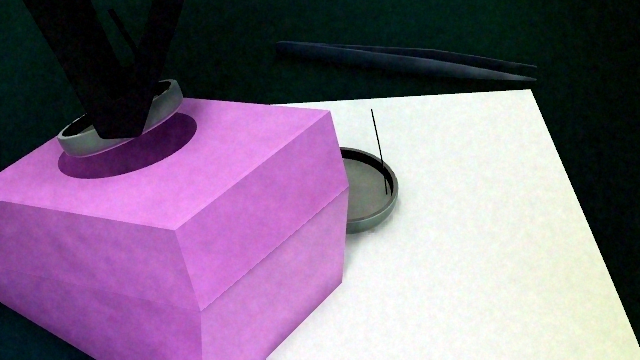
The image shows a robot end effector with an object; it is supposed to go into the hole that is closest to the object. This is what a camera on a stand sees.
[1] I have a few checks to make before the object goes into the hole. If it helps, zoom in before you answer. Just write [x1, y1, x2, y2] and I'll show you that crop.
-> [0, 20, 270, 290]
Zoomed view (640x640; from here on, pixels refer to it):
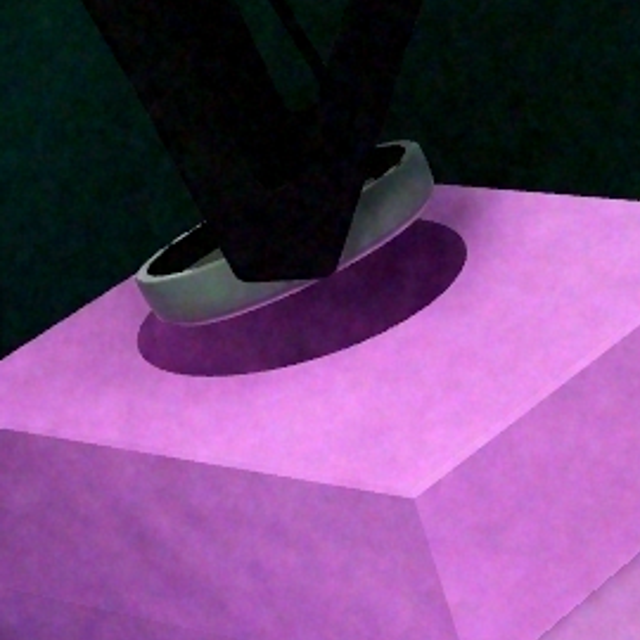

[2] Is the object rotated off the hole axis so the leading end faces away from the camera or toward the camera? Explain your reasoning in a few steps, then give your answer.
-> Leading end at (302, 261)
10 mm back along its center line: (273, 203)
If it were straight, that would be at (283, 203)
The difference has a component of 4.2 px away from the camera
At about 2.24 px/mm, that's 4.2 / 2.24 = 1.9 mm
Its back end leans asin(1.9 / 10) = 11° that way, so its leading end points toward the camera
So: Toward

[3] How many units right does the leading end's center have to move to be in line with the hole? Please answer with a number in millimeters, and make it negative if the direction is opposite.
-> -1.6

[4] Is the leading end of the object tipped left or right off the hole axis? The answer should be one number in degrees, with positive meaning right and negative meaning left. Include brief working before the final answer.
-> Leading end at (302, 261)
10 mm back along its center line: (273, 203)
If it were straight, that would be at (283, 203)
The difference has a component of 9.5 px left
At about 6.55 px/mm, that's 9.5 / 6.55 = 1.5 mm
Its back end leans asin(1.5 / 10) = 9° that way, so its leading end points right
So: 9

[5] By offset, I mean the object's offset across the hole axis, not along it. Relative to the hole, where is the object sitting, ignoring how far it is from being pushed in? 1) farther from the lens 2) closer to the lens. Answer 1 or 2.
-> 2

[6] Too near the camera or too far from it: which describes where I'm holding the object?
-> Too near the camera.

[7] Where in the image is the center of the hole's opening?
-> (302, 293)

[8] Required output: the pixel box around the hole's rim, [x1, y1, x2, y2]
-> [136, 217, 465, 376]

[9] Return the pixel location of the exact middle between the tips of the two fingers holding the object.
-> (296, 241)

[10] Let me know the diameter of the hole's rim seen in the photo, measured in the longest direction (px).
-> 344

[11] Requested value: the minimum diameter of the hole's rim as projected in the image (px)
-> 126

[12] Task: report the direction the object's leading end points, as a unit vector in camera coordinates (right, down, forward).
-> [0.40, 0.87, 0.27]

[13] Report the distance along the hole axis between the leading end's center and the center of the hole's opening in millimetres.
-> 7.7 mm
